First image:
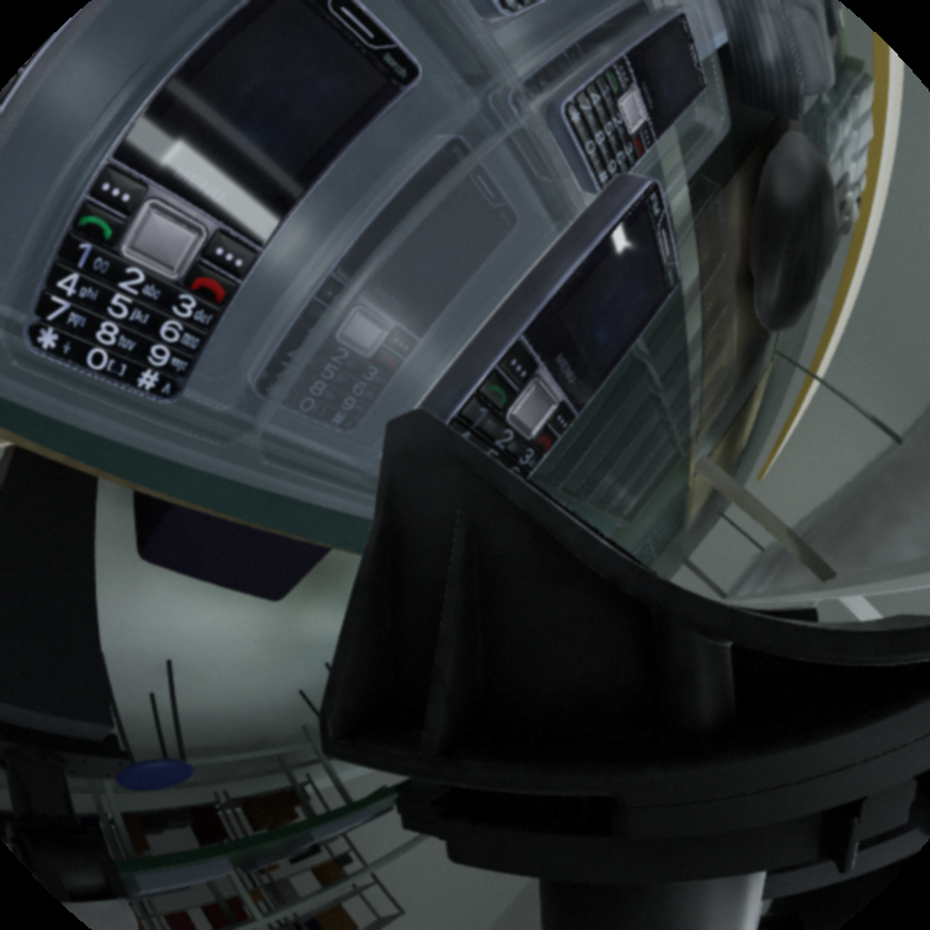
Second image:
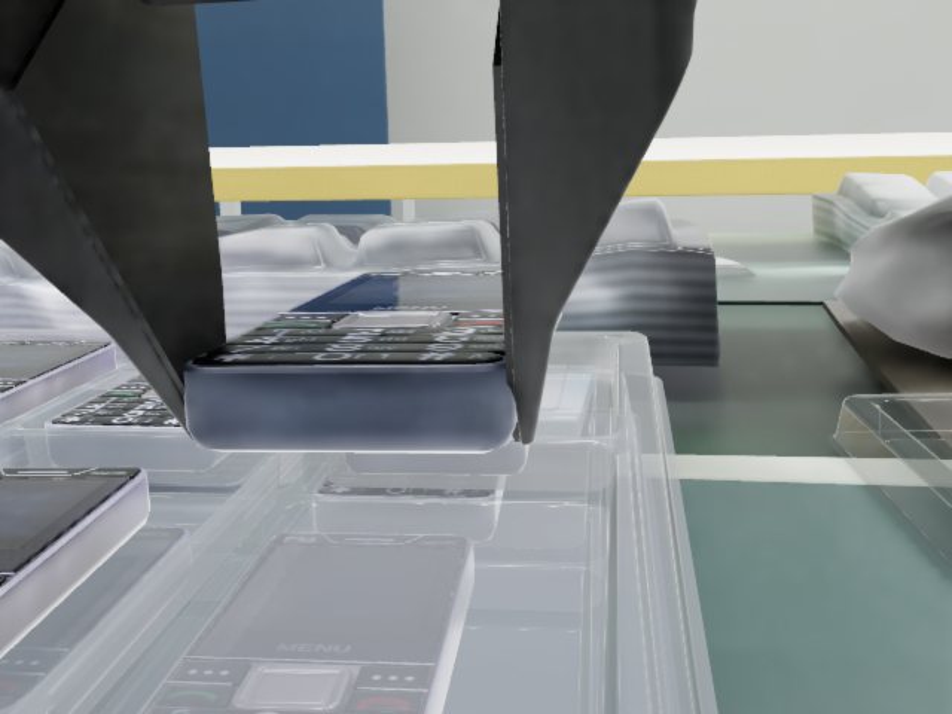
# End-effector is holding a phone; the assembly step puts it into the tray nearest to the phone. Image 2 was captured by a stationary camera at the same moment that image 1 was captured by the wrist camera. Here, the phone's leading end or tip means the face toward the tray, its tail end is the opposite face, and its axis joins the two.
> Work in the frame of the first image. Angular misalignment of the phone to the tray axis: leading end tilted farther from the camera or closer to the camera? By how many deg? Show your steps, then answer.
If it were straight, the phone would be seen about 53° from end-on
It's seen about 53° from end-on
Its tail end leans 53 - 53 = 0°
Answer: 0 degrees
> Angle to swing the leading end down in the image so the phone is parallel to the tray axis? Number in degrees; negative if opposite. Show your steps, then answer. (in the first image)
Leading end at (539, 339)
10 mm back along its center line: (563, 352)
If it were straight, that would be at (562, 353)
The difference has a component of 0.6 px up in the image
At about 3.28 px/mm, that's 0.6 / 3.28 = 0.2 mm
Its tail end leans asin(0.2 / 10) = 1° that way, so its leading end points down in the image
Answer: -1
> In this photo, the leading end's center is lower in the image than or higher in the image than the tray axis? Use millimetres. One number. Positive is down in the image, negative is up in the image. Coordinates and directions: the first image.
-12.4
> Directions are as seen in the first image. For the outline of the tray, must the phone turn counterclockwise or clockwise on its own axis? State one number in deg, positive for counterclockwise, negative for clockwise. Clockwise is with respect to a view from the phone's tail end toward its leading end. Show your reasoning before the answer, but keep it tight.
Across its leading end, its midline runs from (424, 482) to (636, 223)
Matched to the tray, that would run from (426, 482) to (635, 221)
So it's rolled about 1° clockwise
Answer: 1
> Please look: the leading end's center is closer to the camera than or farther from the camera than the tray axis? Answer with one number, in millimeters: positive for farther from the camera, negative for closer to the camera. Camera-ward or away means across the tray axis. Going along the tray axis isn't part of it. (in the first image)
3.2
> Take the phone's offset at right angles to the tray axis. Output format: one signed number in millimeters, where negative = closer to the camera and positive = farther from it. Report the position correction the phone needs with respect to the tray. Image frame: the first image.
-3.2
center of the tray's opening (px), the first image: (457, 333)
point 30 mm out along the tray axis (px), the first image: (512, 369)
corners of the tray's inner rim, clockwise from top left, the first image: (529, 118), (602, 267), (406, 506), (249, 452)
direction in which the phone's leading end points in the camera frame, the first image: [-0.59, -0.56, 0.58]
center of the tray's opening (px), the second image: (408, 543)
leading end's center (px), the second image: (417, 376)
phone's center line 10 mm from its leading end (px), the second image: (414, 327)
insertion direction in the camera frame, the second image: [0.02, 0.98, 0.21]
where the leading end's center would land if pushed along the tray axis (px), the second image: (422, 520)
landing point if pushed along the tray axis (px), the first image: (480, 307)
